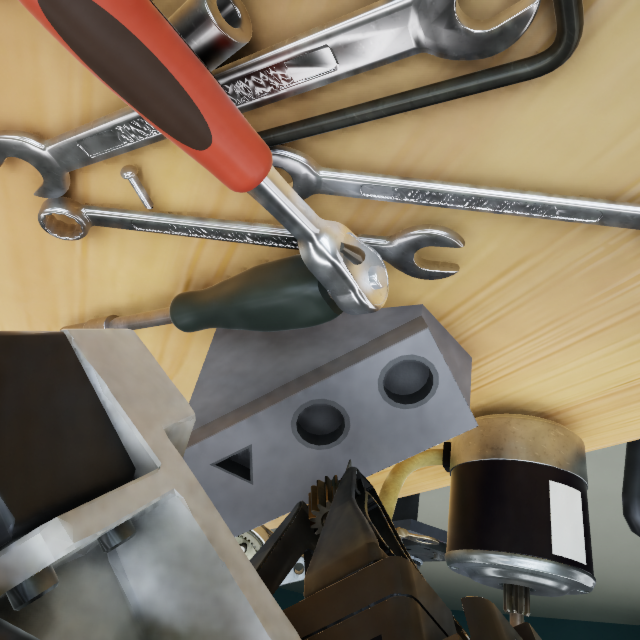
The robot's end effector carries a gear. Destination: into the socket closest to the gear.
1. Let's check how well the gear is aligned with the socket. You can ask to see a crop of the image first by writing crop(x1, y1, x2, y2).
crop(250, 380, 420, 550)
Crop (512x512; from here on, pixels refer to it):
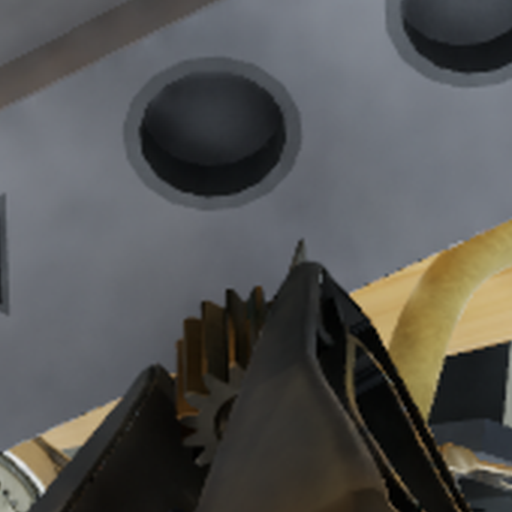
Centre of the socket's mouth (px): [212, 135]
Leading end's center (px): [250, 345]
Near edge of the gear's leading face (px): [248, 284]
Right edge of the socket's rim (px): [286, 131]
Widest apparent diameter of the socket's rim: 147 px
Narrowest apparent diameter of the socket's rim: 125 px
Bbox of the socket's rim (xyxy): [139, 71, 285, 197]
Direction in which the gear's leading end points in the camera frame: [-0.03, -0.38, 0.93]
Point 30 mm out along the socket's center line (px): [217, 274]
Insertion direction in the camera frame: [-0.02, -0.36, 0.93]
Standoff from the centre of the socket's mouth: 29 mm
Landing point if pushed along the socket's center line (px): [242, 206]

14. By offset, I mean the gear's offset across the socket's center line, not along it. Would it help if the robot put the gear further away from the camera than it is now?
No

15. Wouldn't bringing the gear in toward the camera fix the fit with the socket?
Yes
